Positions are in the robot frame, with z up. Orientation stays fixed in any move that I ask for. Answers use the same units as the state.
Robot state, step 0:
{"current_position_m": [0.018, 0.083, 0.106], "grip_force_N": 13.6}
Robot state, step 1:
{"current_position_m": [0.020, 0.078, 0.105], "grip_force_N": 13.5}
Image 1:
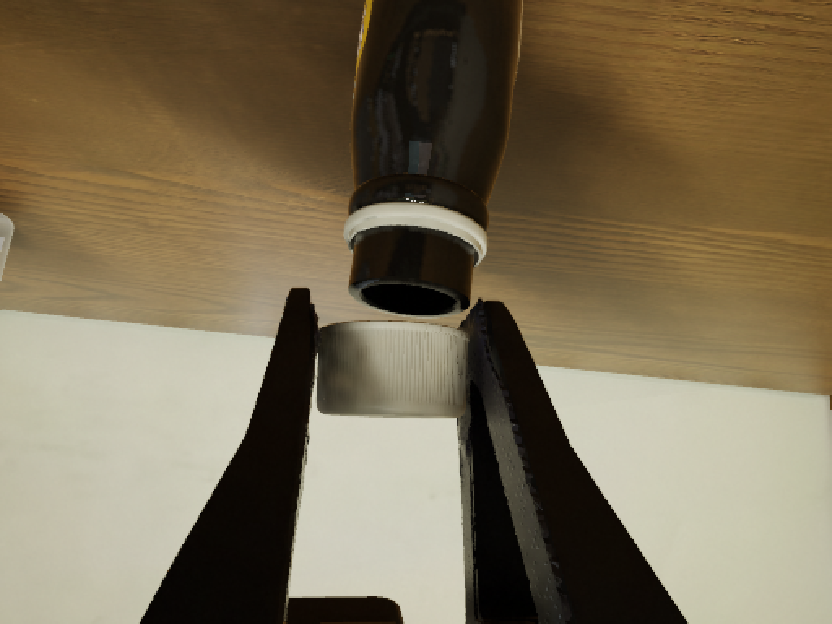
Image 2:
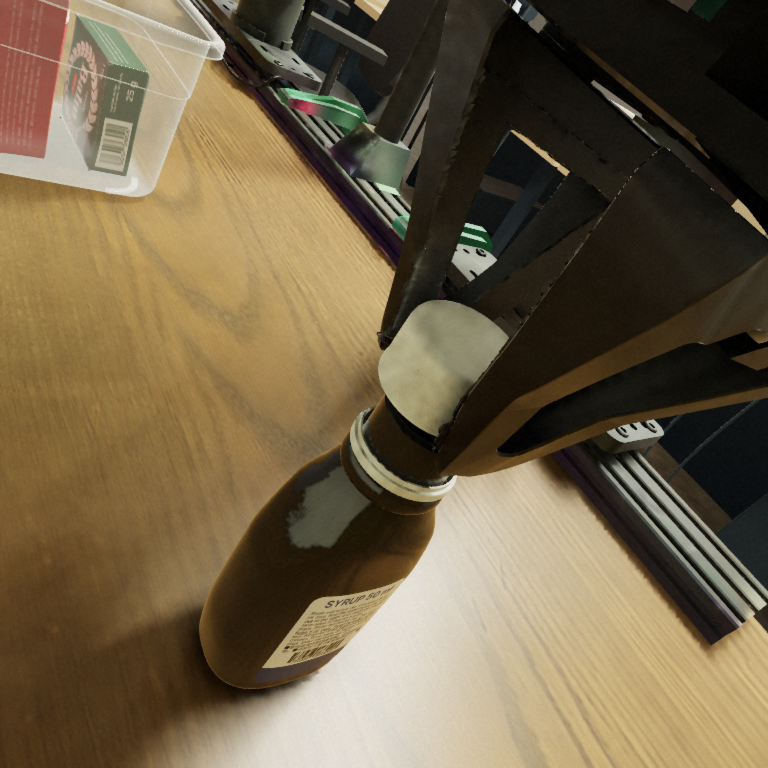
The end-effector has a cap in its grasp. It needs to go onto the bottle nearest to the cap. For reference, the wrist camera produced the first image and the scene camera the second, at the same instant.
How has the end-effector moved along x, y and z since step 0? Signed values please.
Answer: [0.002, -0.005, -0.001]
